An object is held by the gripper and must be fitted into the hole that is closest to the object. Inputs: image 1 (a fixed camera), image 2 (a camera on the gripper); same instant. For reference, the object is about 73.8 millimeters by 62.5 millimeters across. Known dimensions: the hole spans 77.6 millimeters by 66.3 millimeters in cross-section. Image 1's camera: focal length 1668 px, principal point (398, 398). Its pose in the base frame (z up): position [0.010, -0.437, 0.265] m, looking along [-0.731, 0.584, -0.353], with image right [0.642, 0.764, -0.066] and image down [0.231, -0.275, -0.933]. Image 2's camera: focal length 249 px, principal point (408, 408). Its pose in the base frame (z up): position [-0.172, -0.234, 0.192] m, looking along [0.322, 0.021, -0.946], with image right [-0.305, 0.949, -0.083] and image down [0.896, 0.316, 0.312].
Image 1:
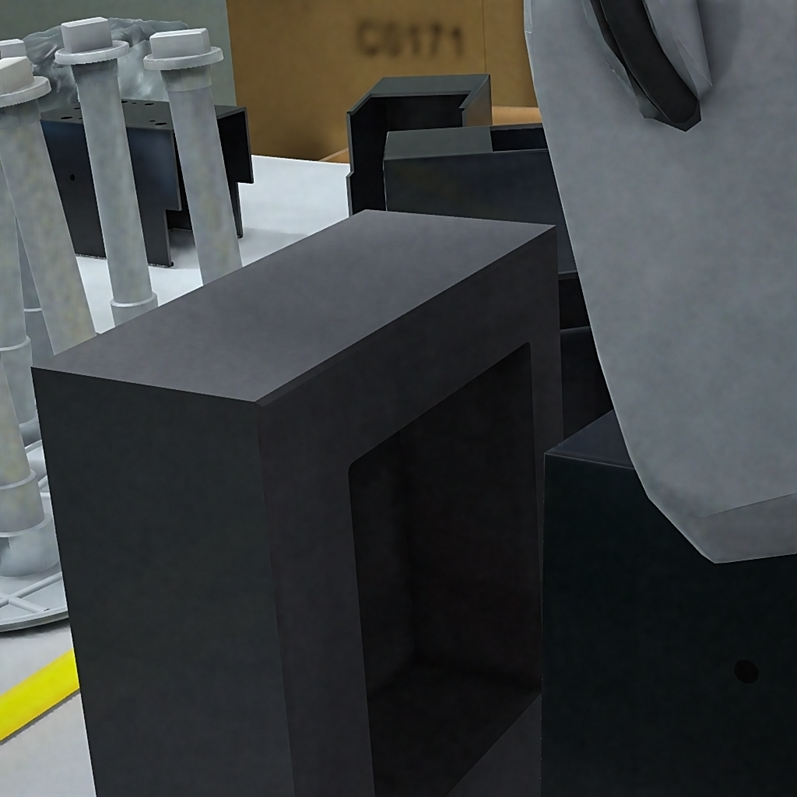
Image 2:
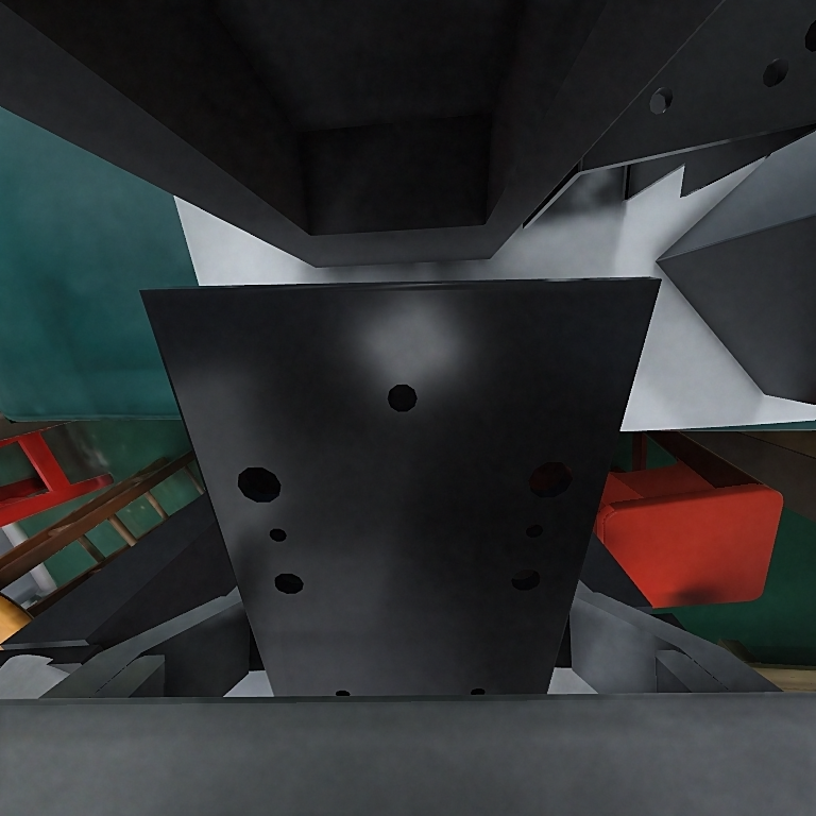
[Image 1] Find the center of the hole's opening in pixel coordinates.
(458, 592)
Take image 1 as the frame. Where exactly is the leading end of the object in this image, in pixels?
(616, 596)
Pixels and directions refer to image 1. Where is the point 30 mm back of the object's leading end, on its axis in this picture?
(778, 631)
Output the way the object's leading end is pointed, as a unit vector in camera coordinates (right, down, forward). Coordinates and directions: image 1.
[-0.86, -0.14, 0.50]
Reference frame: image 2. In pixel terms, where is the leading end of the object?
(403, 304)
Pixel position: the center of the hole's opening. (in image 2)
(372, 169)
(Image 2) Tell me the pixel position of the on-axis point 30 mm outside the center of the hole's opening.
(380, 309)
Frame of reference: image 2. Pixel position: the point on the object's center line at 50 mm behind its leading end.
(407, 472)
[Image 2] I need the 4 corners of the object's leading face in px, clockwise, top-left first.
(130, 285), (670, 274), (483, 309), (326, 312)
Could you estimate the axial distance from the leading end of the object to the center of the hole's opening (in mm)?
29.0 mm
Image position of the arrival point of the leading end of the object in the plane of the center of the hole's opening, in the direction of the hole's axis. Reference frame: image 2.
(399, 161)
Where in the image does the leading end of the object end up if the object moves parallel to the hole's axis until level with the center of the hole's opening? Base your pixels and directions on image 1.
(474, 567)
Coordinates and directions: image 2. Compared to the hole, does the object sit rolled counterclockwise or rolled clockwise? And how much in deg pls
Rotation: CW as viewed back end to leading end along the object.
clockwise, 5°
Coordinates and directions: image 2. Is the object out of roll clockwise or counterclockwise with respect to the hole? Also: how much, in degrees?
clockwise, 5°
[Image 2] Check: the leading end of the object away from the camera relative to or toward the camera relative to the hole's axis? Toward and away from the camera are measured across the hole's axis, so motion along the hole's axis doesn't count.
toward
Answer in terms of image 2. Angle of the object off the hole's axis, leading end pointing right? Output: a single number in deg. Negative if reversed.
0
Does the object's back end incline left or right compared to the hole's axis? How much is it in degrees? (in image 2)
0°
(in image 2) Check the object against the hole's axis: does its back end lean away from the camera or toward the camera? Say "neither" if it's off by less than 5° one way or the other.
neither
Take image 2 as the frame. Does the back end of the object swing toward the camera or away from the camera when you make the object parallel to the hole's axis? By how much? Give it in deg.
0°
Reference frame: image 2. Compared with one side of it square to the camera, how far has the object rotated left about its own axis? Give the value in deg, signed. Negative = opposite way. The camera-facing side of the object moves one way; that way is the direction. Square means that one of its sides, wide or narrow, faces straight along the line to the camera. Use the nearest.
+1
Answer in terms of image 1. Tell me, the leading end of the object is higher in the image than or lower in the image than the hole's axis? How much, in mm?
higher, 5.0 mm
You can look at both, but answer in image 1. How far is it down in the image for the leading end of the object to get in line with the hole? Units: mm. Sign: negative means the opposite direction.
+5.0
